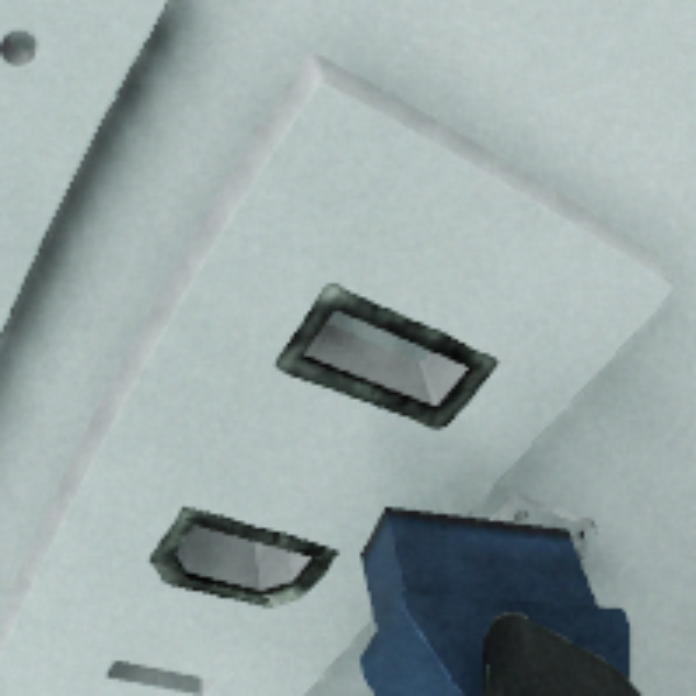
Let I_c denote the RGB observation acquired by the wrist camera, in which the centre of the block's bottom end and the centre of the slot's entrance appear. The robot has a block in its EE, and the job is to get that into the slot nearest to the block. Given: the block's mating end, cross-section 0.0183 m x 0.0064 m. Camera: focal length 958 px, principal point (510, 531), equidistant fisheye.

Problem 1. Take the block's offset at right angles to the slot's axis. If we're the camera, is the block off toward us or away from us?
toward us

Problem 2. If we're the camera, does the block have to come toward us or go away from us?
away from us

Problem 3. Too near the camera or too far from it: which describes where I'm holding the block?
Too near the camera.

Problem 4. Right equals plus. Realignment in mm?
-2 mm

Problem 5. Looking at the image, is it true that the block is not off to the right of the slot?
No

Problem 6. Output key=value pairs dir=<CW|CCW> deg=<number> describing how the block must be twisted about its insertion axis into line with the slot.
dir=CW deg=12.1

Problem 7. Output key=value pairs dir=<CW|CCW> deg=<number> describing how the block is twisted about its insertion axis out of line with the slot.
dir=CCW deg=12.1

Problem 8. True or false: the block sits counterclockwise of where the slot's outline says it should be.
True.
